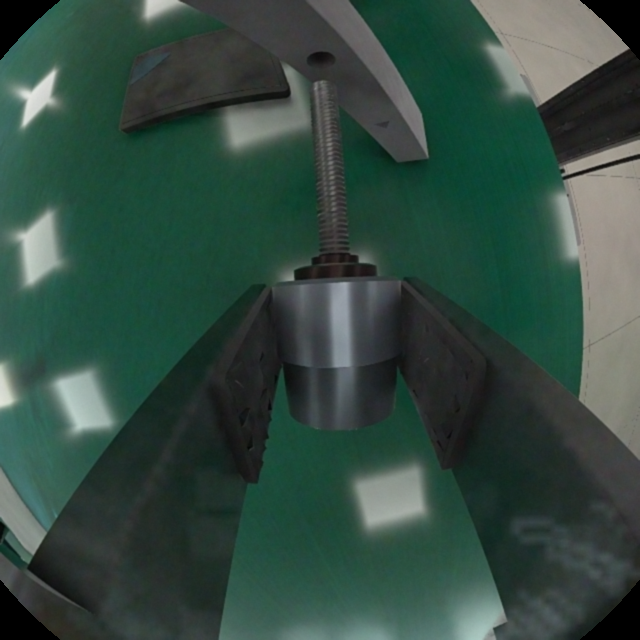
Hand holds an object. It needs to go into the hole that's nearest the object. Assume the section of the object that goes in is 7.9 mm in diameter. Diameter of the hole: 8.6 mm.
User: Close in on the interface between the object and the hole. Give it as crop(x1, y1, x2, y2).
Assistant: crop(230, 50, 390, 210)
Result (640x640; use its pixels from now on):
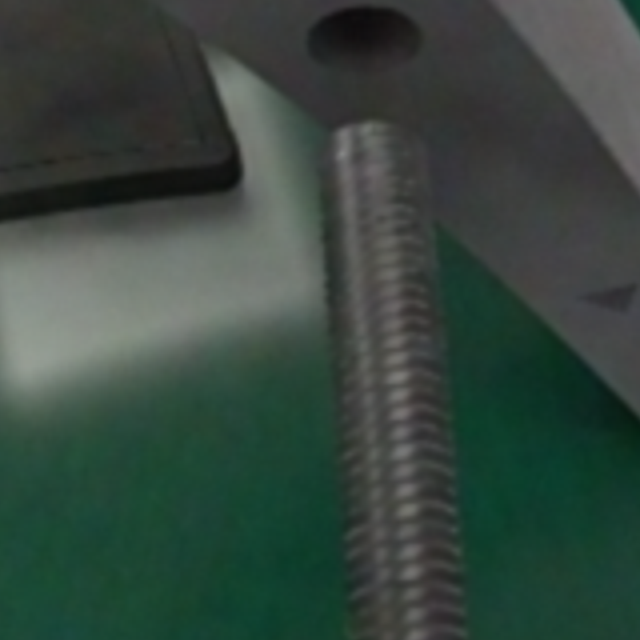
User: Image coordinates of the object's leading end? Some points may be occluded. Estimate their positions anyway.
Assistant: (371, 154)
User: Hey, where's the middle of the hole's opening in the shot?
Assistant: (364, 41)
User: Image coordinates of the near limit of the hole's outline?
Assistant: (361, 5)
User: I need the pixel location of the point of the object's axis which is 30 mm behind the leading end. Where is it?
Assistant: (398, 496)
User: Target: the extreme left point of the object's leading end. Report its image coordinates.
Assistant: (316, 158)
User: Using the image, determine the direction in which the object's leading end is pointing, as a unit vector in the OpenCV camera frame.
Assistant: [-0.06, -0.99, -0.12]
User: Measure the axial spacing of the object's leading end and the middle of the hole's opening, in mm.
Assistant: 9.6 mm
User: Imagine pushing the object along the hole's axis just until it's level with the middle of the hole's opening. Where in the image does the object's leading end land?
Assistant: (365, 66)
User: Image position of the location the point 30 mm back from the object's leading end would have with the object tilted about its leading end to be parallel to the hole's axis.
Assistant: (394, 506)
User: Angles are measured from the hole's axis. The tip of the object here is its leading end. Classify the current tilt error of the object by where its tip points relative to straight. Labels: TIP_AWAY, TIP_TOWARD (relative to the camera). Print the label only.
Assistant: TIP_AWAY
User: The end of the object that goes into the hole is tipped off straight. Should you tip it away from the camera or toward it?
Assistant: toward
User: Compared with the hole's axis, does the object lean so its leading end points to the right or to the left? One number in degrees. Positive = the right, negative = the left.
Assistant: -1
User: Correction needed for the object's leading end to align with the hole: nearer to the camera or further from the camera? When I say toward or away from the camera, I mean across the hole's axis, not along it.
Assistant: nearer
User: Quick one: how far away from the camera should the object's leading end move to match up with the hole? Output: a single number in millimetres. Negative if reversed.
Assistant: -3.3
